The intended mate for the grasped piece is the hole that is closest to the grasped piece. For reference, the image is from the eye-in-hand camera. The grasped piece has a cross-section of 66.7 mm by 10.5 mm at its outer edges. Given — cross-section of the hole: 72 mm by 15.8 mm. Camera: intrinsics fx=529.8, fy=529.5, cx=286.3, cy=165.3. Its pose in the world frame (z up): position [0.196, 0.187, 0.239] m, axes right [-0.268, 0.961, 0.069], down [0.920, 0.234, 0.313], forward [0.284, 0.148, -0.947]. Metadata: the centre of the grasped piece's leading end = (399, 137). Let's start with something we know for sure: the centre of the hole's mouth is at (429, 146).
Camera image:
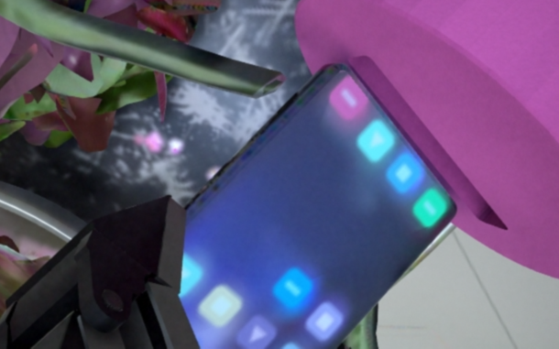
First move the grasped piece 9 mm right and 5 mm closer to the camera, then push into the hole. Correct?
Not yet. Roll the grasped piece 5° counterclockwise, as seen from its rear end. Then make that move, and guide it straight in.
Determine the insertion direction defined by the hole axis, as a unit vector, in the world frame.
[-0.80, 0.53, -0.28]
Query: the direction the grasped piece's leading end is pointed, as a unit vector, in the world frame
[-0.80, 0.52, -0.30]
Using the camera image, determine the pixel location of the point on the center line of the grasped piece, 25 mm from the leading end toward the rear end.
(345, 194)
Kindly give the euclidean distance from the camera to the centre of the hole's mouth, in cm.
16.7 cm
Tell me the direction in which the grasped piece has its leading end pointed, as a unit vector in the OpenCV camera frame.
[0.69, -0.71, 0.13]
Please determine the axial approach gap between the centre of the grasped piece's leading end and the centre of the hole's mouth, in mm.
3
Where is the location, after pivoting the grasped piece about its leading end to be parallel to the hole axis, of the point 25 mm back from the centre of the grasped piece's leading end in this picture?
(344, 193)
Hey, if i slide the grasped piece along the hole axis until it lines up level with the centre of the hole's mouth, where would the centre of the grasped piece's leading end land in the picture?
(405, 131)
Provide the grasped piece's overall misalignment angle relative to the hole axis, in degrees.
1
